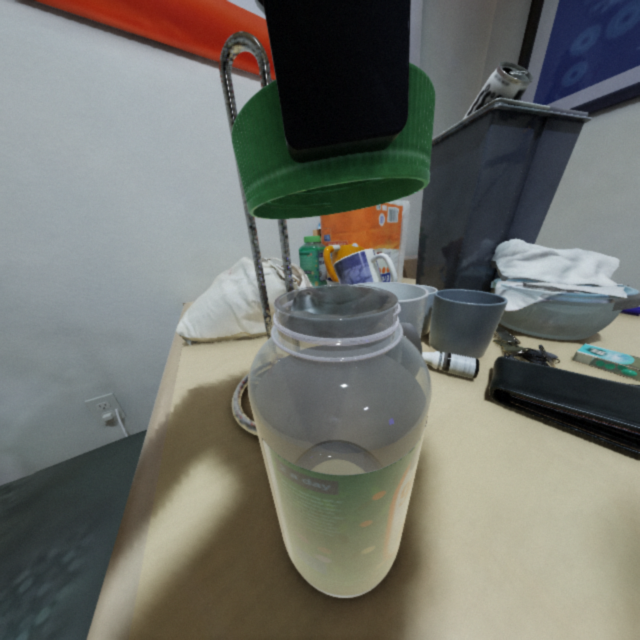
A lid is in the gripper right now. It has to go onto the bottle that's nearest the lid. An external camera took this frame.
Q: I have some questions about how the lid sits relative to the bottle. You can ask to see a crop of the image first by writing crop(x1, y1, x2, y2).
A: crop(210, 100, 480, 370)
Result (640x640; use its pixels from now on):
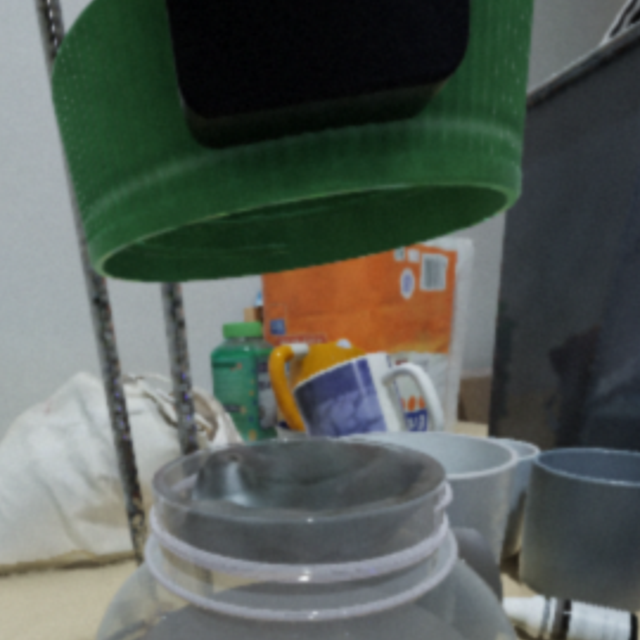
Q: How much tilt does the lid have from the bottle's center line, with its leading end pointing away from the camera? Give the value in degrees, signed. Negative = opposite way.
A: +1
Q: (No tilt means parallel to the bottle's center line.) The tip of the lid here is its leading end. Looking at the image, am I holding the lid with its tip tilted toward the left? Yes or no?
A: No
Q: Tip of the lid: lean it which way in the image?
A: Left
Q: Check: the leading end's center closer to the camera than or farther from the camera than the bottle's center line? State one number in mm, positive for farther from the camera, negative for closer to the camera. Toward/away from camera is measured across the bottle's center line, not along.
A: +2.4
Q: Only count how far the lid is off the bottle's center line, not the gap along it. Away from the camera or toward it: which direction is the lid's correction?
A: Toward the camera.
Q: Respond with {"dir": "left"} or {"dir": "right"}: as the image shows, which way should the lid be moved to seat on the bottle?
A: {"dir": "left"}
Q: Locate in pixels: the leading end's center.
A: (294, 248)
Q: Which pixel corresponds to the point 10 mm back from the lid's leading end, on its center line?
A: (287, 166)
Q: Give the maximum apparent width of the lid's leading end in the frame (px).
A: 433
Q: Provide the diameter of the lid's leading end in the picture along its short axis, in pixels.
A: 72
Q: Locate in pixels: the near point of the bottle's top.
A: (295, 519)
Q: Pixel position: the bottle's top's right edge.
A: (441, 461)
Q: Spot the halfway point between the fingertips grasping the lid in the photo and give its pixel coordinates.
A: (290, 248)
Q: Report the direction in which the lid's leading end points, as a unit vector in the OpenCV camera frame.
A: [0.13, 0.91, 0.38]
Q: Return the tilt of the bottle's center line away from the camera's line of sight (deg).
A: 75
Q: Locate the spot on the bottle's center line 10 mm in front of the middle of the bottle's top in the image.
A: (293, 406)
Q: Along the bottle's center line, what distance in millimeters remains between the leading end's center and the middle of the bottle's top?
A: 32.9 mm
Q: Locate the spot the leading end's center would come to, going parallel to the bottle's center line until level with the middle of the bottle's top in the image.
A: (298, 462)
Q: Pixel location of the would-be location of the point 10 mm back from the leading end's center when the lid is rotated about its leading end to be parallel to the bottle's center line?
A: (293, 166)
